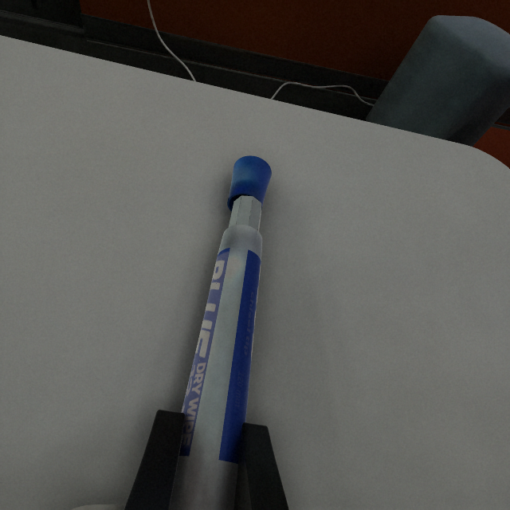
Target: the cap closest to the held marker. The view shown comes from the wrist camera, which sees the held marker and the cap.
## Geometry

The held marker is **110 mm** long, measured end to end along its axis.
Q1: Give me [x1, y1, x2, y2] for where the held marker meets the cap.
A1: [180, 140, 310, 270]
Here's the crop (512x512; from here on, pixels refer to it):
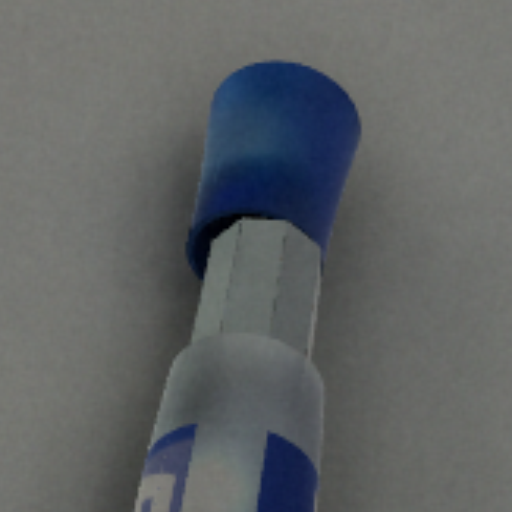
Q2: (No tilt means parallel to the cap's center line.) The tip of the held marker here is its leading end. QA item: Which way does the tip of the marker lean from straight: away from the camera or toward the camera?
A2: The tip leans 4° away from the camera.
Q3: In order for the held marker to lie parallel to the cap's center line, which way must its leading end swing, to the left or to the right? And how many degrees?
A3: 2 degrees right
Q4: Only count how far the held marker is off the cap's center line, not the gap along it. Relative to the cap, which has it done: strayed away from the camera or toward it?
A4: toward
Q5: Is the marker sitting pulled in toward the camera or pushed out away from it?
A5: Pulled in toward the camera, 1.5 mm.
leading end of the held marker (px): (267, 261)
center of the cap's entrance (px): (254, 259)
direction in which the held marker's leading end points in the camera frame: [0.10, -0.78, 0.62]
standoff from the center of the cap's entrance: 1.1 mm
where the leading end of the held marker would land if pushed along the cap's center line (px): (268, 254)
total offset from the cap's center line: 2.0 mm
